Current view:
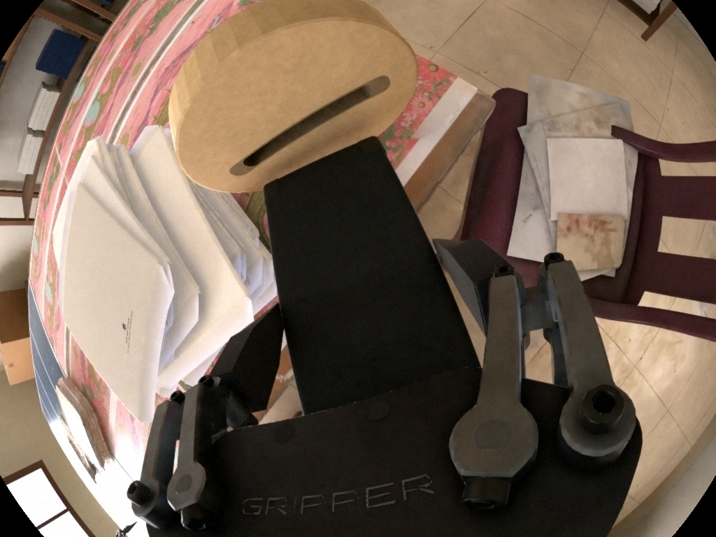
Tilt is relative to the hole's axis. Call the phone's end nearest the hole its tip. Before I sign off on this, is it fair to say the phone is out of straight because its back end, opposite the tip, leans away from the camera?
No
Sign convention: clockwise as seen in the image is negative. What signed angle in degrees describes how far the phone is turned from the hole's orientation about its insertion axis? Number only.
-6
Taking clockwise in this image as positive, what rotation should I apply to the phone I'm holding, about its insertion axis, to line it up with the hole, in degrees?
-6°
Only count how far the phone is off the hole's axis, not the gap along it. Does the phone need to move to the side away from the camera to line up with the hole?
No
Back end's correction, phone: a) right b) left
a
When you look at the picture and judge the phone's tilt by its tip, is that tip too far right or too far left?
The tip is too far right.
